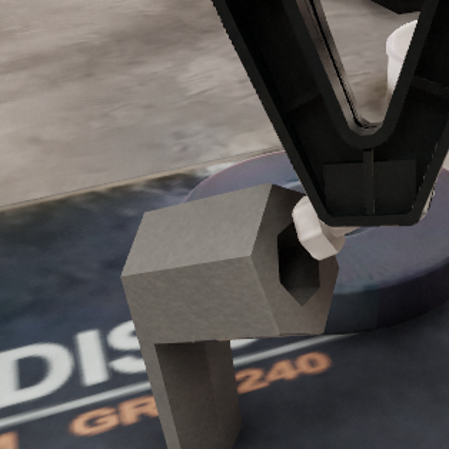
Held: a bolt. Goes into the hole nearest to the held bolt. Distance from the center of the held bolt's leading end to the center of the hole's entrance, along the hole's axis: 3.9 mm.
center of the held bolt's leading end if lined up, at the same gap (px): (320, 259)
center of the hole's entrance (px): (299, 262)
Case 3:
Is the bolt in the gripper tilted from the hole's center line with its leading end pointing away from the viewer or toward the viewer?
toward
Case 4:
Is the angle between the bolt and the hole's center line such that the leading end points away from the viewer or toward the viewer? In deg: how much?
toward, 8°
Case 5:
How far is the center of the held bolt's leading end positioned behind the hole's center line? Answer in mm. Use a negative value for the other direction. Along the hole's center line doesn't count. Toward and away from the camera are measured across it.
-2.8
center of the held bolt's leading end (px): (306, 230)
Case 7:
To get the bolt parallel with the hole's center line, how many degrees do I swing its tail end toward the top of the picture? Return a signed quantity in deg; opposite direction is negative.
-12
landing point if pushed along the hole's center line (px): (285, 234)
